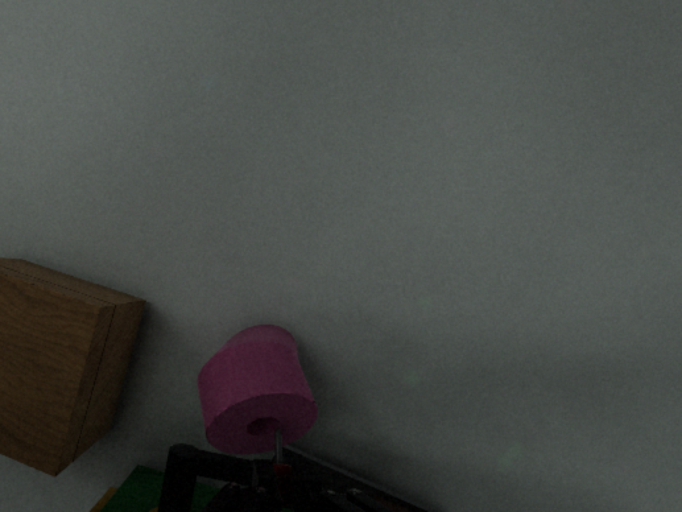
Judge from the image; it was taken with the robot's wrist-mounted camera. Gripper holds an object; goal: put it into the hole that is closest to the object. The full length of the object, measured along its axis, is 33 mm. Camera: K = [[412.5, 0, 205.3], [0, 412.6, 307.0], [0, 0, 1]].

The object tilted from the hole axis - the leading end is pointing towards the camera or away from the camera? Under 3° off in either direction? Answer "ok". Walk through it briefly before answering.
If it were straight, the object would be seen about 62° from end-on
It's seen about 76° from end-on
Its rear end leans 76 - 62 = 14° away from the camera, so its leading end points towards the camera
Final answer: towards
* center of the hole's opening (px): (262, 426)
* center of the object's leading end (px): (277, 428)
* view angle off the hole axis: 62°
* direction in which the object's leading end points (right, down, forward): [0.05, -0.86, 0.50]
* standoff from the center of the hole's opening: 2.6 mm
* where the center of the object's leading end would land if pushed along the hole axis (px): (276, 423)
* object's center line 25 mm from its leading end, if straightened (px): (293, 479)
